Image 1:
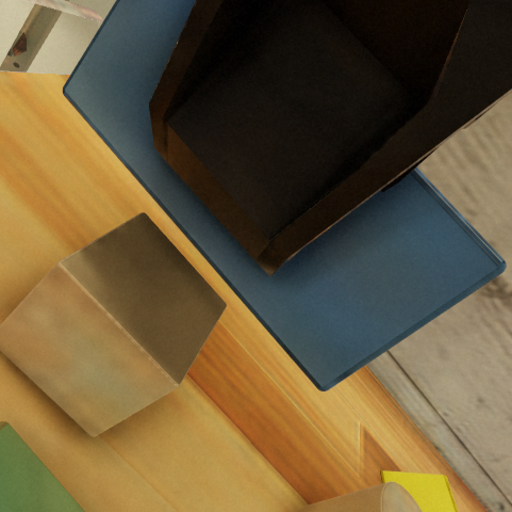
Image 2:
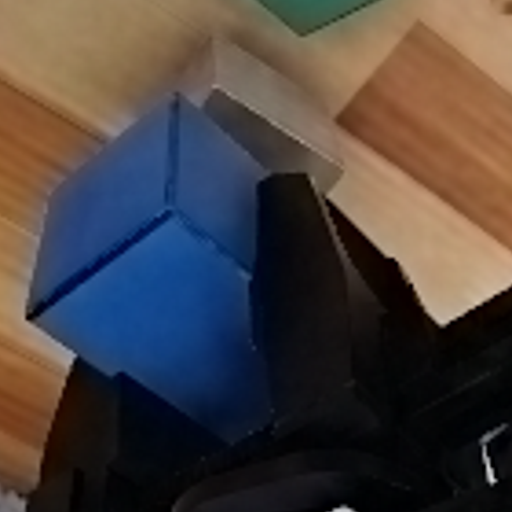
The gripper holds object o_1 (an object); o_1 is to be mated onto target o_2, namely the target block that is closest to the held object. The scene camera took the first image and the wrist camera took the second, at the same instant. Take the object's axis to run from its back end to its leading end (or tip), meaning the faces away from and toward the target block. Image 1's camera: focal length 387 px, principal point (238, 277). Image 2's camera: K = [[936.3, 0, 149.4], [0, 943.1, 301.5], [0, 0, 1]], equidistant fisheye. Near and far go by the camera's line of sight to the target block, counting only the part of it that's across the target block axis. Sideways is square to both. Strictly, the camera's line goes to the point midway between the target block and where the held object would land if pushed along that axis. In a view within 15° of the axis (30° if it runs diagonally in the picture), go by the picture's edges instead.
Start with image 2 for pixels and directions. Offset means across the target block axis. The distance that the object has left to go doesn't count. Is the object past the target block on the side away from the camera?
Yes
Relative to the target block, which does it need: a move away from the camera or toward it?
toward
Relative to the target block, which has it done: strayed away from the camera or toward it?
away
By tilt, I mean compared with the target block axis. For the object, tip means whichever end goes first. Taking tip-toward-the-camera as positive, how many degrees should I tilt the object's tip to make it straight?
-9 degrees
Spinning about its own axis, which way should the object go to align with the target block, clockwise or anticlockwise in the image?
It should go anticlockwise.
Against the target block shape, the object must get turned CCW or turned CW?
CCW
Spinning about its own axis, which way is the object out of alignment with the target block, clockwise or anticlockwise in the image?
It's out clockwise.
